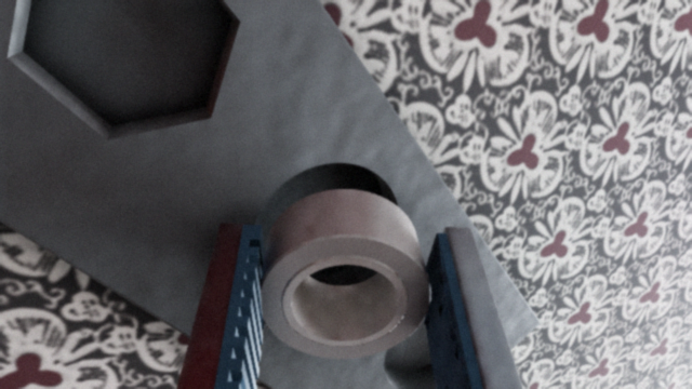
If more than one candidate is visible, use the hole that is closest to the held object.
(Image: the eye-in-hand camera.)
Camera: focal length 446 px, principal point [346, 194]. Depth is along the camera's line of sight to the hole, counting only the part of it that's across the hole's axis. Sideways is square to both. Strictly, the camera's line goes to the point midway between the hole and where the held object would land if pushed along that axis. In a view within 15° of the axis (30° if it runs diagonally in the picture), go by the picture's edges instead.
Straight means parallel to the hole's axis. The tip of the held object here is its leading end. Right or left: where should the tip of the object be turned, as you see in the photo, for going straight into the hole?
left
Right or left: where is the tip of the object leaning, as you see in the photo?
right
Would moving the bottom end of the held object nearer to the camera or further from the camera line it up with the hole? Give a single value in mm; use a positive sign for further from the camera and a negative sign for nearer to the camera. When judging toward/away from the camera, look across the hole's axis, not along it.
-0.3
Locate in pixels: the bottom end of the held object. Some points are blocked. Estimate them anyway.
[342, 251]
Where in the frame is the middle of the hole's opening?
[329, 236]
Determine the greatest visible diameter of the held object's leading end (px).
151
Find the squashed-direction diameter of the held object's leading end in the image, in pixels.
117
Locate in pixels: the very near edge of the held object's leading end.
[304, 196]
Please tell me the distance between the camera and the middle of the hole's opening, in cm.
12.5 cm
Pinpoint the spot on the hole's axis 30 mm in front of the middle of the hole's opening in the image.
[374, 300]
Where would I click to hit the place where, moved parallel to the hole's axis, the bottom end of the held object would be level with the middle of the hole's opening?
[331, 236]
